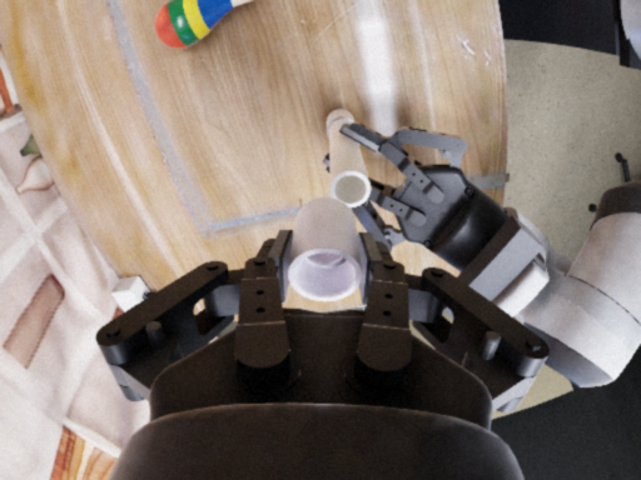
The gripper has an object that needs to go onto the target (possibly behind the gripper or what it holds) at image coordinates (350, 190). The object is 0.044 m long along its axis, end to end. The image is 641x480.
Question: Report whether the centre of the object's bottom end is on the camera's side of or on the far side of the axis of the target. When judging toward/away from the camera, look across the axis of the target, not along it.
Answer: Far side
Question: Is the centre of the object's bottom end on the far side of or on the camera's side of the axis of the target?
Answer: Far side
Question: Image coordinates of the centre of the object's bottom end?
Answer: (325, 223)
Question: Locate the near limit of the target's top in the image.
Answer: (349, 171)
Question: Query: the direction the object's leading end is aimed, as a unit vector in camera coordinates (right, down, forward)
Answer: [0.02, -0.60, 0.80]
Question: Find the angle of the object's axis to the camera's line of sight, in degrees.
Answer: 34°
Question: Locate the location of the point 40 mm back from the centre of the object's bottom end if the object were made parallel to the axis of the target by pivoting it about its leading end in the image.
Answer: (324, 270)
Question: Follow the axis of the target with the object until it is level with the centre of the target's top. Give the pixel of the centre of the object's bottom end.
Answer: (326, 195)
